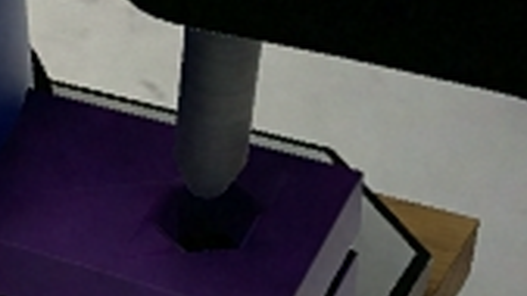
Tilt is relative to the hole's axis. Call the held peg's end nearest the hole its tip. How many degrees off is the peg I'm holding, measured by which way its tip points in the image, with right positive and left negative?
-4.5°
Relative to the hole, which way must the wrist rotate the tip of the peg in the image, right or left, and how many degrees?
Right, 4.5 degrees
